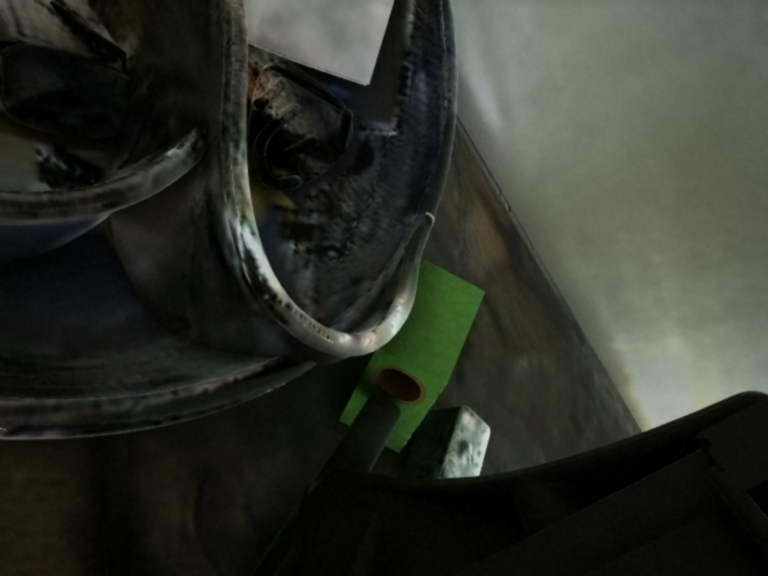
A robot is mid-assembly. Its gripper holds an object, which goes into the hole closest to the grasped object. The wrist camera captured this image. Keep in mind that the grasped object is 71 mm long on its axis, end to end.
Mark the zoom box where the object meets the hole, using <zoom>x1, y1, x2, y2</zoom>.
<zoom>310, 350, 470, 510</zoom>
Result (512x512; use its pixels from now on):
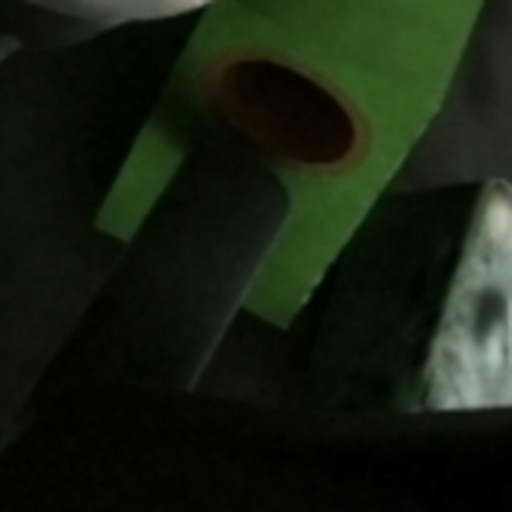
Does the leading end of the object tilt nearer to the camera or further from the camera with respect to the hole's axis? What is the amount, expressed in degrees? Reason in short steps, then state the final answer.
If it were straight, the object would be seen about 53° from end-on
It's seen about 57° from end-on
Its rear end leans 57 - 53 = 4° further from the camera, so its leading end points nearer to the camera
Answer: 4° nearer
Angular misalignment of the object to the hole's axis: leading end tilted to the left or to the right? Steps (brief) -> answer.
Leading end at (245, 174)
20 mm back along its center line: (145, 336)
If it were straight, that would be at (165, 336)
The difference has a component of 17.7 px to the left
At about 11.28 px/mm, that's 17.7 / 11.28 = 1.6 mm
Its rear end leans asin(1.6 / 20) = 5° that way, so its leading end points to the right
Answer: right
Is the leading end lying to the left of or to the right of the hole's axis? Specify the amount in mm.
0.8 mm left
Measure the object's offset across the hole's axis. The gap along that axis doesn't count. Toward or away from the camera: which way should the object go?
Toward the camera
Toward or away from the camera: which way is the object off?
Away from the camera
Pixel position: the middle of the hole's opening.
(284, 112)
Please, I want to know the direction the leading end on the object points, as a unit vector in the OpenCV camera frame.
[0.45, -0.61, 0.66]
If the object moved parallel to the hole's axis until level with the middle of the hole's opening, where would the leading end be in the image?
(249, 164)
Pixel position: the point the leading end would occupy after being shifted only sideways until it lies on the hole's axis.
(279, 122)
